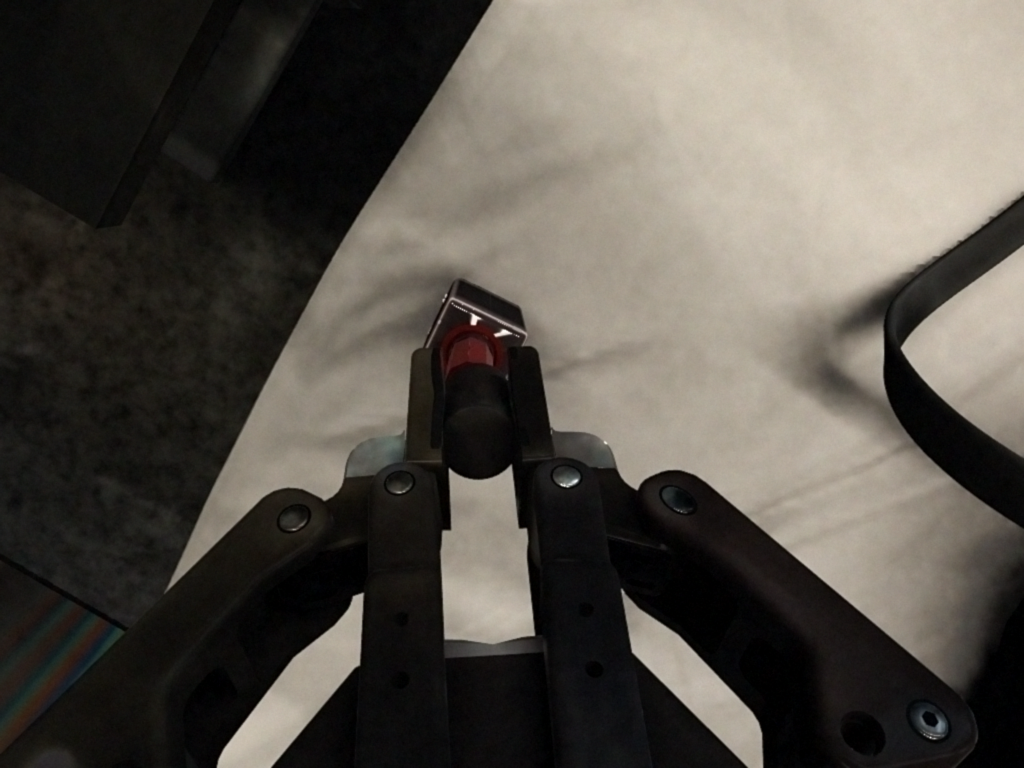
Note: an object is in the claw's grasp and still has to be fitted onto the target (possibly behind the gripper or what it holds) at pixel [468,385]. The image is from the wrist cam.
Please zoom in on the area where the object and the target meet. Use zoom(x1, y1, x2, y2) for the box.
zoom(400, 320, 550, 470)
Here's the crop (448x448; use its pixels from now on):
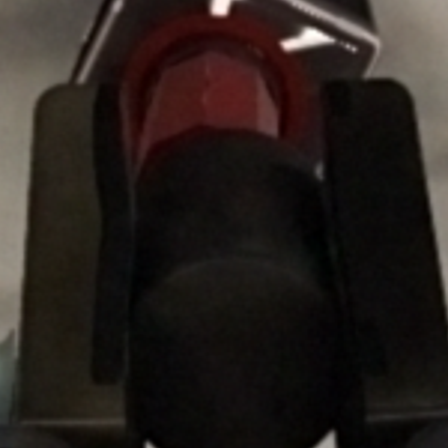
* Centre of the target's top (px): (203, 195)
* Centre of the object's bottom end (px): (231, 222)
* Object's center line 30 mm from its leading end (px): (234, 343)
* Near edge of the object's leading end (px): (234, 126)
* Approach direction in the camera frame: [-0.04, -0.28, 0.96]
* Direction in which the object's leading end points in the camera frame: [-0.05, -0.27, 0.96]
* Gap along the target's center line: 2 mm
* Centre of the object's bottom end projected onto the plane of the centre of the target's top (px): (232, 216)
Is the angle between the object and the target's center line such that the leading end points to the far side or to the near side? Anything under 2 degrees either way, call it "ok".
ok
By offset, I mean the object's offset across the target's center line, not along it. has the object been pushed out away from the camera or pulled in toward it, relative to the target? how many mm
pushed out away from the camera, 2 mm
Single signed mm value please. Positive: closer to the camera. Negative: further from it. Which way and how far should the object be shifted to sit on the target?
2
